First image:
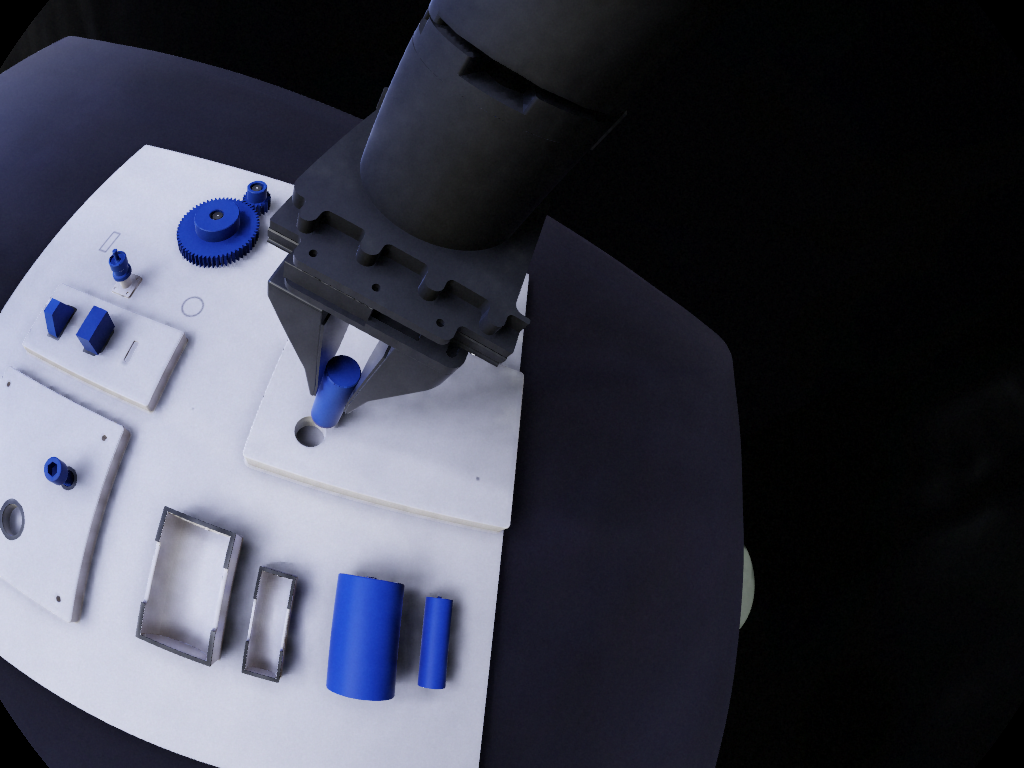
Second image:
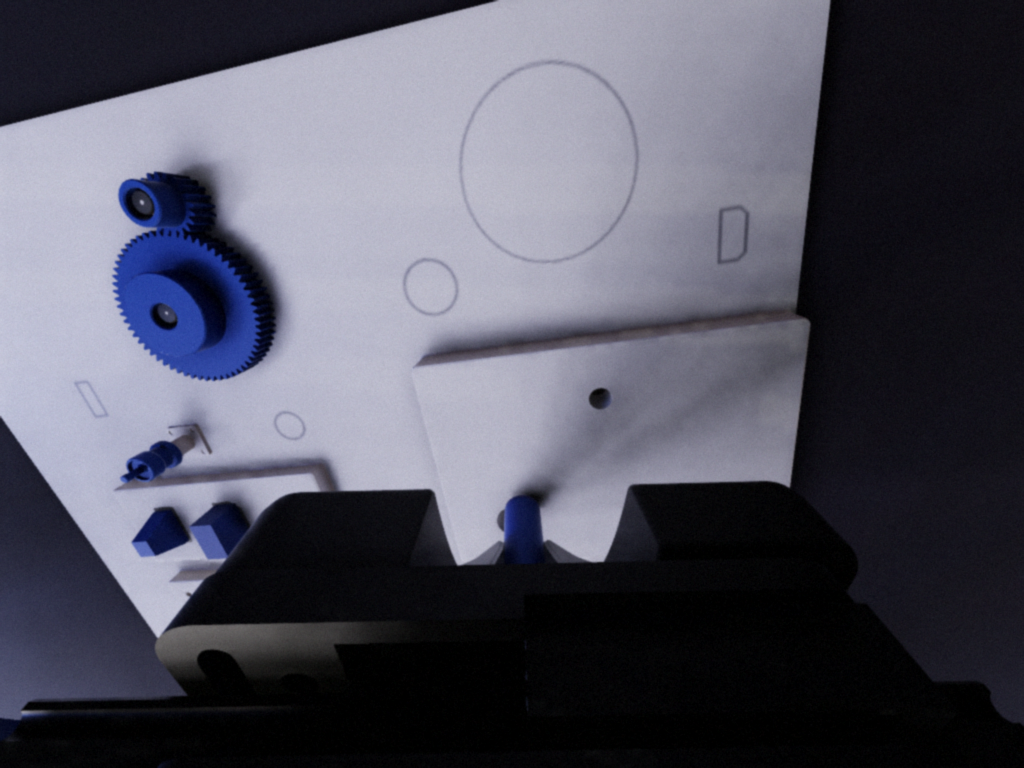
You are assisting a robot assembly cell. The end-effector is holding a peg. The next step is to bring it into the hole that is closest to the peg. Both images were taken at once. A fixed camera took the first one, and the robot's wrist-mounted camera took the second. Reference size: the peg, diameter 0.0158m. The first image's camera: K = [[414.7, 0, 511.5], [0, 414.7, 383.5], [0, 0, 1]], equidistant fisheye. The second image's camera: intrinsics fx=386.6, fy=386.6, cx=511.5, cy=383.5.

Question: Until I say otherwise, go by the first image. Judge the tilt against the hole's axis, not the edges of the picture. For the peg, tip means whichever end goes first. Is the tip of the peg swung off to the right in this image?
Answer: No.
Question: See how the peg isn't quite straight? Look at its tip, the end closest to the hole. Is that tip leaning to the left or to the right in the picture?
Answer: Left
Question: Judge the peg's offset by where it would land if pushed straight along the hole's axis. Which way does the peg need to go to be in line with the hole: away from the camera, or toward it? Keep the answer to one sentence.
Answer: It needs to go toward the camera.
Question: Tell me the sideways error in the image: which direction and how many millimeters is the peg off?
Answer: Right, 7.2 mm
